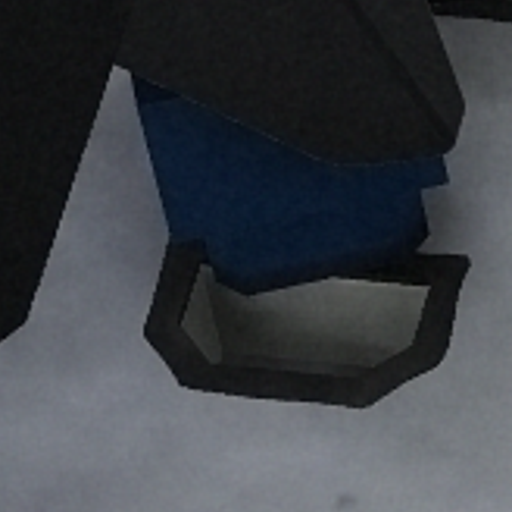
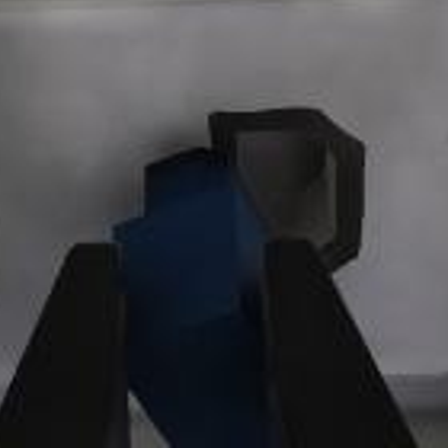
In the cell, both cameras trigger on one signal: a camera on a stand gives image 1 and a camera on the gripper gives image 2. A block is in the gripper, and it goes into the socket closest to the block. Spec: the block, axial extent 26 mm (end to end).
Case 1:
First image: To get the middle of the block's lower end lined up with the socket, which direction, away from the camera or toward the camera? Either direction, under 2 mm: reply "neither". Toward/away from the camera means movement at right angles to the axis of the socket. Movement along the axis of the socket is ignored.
toward
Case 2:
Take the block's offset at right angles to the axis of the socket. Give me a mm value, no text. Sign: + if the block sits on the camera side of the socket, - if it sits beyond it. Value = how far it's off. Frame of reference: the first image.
-6.5
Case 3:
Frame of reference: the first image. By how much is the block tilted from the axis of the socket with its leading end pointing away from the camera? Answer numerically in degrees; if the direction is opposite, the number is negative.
1
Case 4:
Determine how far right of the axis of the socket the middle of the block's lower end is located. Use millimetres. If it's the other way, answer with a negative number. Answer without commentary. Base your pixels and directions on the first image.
2.9
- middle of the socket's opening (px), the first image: (298, 318)
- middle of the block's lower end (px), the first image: (318, 239)
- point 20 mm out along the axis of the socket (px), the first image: (257, 145)
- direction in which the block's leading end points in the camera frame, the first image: [0.11, 0.65, 0.75]
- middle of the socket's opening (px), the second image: (286, 203)
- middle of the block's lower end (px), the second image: (216, 211)
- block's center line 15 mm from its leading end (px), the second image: (221, 320)
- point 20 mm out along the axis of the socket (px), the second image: (301, 352)
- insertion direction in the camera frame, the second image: [0.00, -0.52, 0.85]
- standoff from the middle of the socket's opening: 0.8 mm
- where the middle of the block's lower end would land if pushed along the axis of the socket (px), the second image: (216, 206)
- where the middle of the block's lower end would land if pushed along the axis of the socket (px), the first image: (320, 246)
